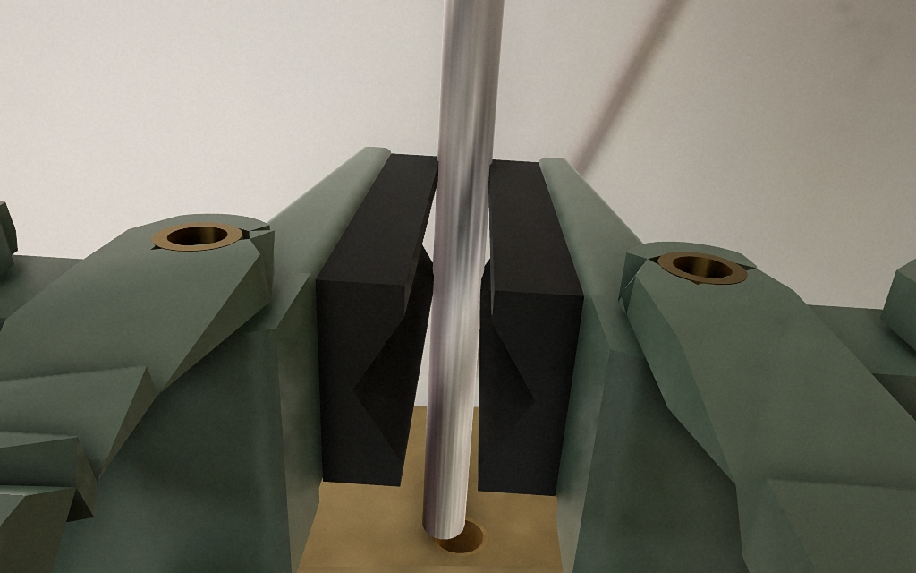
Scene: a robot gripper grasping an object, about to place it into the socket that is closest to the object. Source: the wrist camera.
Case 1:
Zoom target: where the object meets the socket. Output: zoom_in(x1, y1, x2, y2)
zoom_in(330, 363, 540, 573)
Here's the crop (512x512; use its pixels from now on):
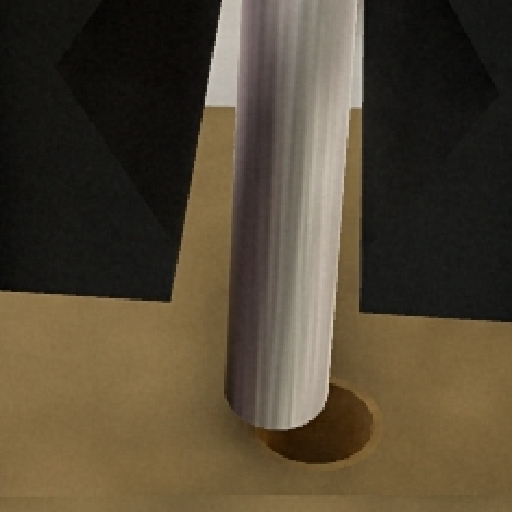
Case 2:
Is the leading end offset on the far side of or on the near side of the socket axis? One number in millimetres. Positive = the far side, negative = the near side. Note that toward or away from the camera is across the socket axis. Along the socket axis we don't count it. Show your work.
Leading end at [275, 394], socket at [313, 420]
Gap along the axis ≈ 0.9 mm
Pushed straight in, it lands at [275, 403]
Its miss has a component of 15.0 px to the far side
Scale that way ≈ 8.64 px/mm
Offset = 15.0 / 8.64 = 1.7 mm
=> 1.7
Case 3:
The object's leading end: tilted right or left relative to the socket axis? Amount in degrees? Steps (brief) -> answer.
Leading end at [275, 394]
30 mm back along its center line: [294, 73]
If it were straight, that would be at [293, 56]
The difference has a component of 2.3 px right
At about 13.8 px/mm, that's 2.3 / 13.8 = 0.2 mm
Its rear end leans asin(0.2 / 30) = 0° that way
=> 0 degrees
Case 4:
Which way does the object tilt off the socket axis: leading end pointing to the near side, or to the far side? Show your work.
Leading end at [275, 394]
30 mm back along its center line: [294, 73]
If it were straight, that would be at [293, 56]
The difference has a component of 15.7 px to the near side
At about 6.57 px/mm, that's 15.7 / 6.57 = 2.4 mm
Its rear end leans asin(2.4 / 30) = 5° that way, so its leading end points to the far side
=> far side
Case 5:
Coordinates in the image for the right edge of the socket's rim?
[374, 424]
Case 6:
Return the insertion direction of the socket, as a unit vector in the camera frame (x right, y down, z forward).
[-0.05, 0.94, 0.33]
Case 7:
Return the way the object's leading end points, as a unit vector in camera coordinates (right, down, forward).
[-0.05, 0.91, 0.40]
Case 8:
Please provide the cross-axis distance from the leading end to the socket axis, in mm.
3.6
